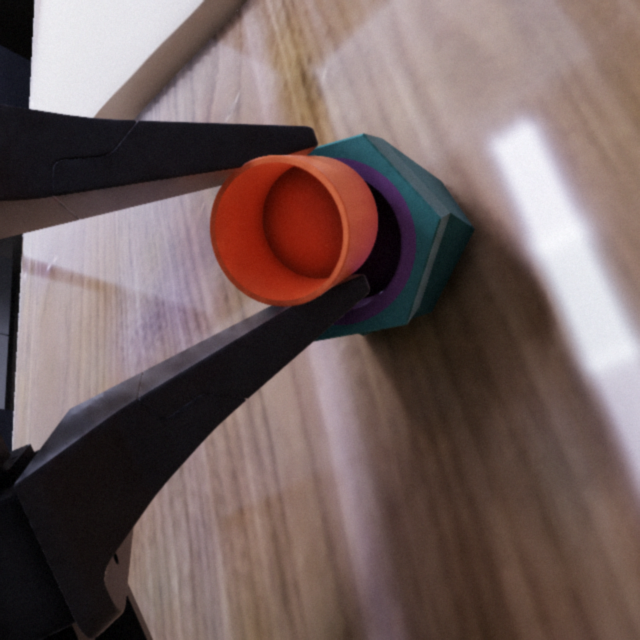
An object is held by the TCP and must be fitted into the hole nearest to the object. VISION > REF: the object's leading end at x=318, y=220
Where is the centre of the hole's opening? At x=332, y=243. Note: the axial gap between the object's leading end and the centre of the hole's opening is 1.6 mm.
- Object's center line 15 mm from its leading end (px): x=295, y=227
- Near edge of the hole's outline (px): x=398, y=223
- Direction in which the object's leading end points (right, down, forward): [0.31, -0.24, 0.92]
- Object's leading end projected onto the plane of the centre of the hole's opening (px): x=320, y=220
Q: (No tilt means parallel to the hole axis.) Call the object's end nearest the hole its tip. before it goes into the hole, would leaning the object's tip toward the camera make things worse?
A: yes
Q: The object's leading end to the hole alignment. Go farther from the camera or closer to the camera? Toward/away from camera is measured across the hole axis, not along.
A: Closer
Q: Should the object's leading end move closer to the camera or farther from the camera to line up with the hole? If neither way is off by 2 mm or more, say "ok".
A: ok
